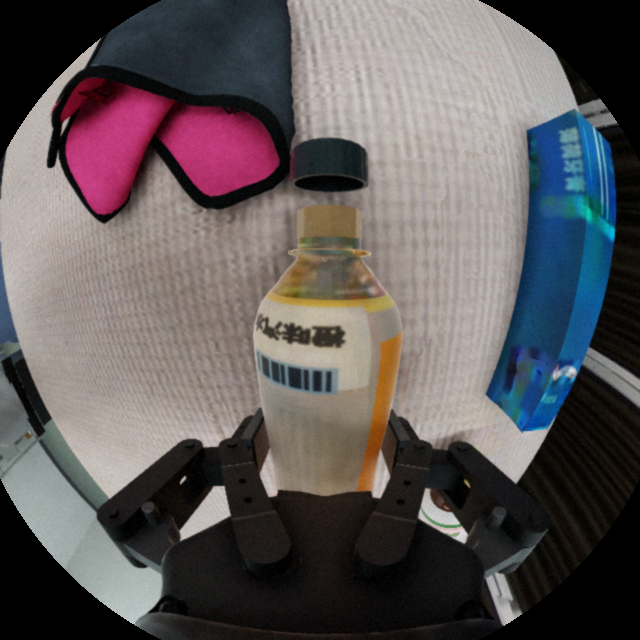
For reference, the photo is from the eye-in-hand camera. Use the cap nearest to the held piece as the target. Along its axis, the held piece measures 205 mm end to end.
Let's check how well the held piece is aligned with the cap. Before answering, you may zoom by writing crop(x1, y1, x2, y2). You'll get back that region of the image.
crop(200, 130, 480, 410)
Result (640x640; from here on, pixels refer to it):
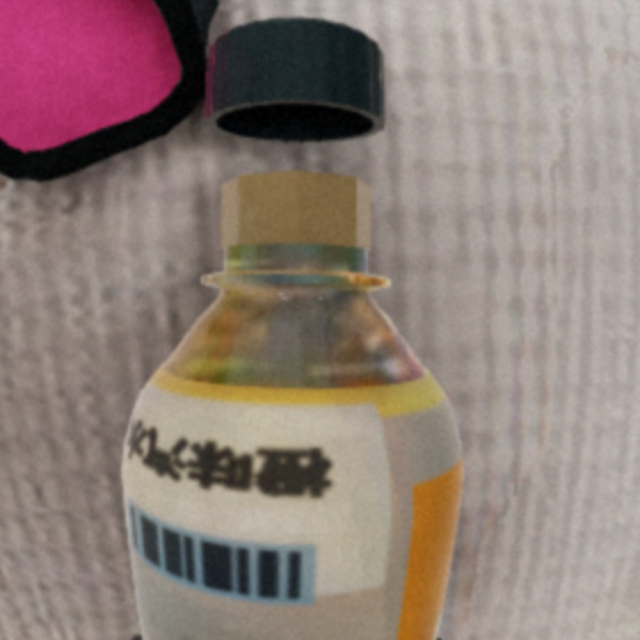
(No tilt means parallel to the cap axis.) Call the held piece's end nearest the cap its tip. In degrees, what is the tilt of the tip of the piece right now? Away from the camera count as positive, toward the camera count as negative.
+2°
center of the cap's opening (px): (295, 124)
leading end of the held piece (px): (296, 185)
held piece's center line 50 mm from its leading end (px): (292, 459)
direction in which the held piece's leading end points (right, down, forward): [0.01, -0.96, -0.26]
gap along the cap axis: 11.3 mm
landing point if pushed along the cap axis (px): (297, 124)
